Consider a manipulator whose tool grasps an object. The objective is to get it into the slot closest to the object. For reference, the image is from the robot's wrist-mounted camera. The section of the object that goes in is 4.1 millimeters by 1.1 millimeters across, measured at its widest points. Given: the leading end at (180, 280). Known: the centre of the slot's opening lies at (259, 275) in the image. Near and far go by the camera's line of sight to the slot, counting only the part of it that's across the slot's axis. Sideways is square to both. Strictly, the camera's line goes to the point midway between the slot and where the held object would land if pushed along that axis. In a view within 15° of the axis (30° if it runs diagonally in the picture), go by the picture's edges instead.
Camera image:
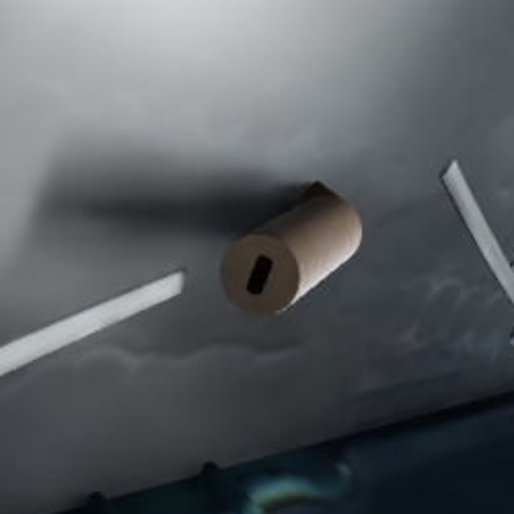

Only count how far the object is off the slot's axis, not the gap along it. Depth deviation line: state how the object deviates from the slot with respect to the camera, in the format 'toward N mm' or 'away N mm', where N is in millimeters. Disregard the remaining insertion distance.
away 8.7 mm
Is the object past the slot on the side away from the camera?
Yes
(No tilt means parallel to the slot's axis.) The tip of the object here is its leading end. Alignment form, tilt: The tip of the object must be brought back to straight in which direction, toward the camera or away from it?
The tip must be brought back 4° away from the camera.
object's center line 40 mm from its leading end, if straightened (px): (36, 361)
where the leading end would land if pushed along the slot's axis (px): (183, 278)
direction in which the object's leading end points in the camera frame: [0.40, -0.25, 0.88]
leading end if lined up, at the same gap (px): (256, 277)
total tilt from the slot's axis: 4 degrees
